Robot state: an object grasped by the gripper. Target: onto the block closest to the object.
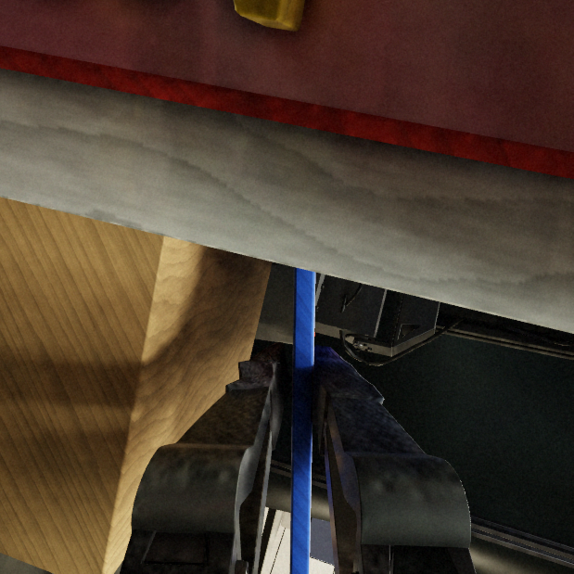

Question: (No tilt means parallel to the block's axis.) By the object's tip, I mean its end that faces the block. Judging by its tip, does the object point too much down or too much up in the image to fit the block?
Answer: down

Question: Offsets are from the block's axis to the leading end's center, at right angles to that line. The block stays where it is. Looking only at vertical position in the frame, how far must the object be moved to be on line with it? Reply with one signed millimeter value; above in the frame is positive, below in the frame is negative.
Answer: -18 mm

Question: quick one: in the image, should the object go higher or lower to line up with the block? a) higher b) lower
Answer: b

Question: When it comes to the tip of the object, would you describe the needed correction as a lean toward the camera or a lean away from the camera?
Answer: Away
